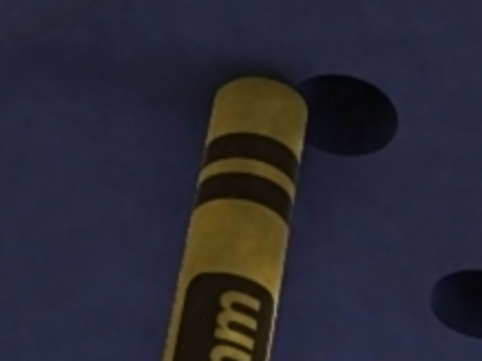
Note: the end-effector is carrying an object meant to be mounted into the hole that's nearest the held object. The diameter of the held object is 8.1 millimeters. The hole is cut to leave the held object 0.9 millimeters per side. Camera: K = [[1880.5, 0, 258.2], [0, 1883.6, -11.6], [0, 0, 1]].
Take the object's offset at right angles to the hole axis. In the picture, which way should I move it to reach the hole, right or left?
right

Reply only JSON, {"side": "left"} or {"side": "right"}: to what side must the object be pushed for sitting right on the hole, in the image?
{"side": "right"}

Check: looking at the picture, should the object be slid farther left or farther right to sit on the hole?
Farther right

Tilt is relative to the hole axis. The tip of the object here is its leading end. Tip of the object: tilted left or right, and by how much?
Left by 3.9°

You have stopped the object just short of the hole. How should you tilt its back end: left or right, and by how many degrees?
Left, 3.9°

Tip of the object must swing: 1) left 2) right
2

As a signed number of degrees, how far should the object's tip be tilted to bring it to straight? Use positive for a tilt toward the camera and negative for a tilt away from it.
-7.5°

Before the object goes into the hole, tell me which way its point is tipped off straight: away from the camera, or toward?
Toward

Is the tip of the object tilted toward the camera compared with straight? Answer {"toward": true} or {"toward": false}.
{"toward": true}
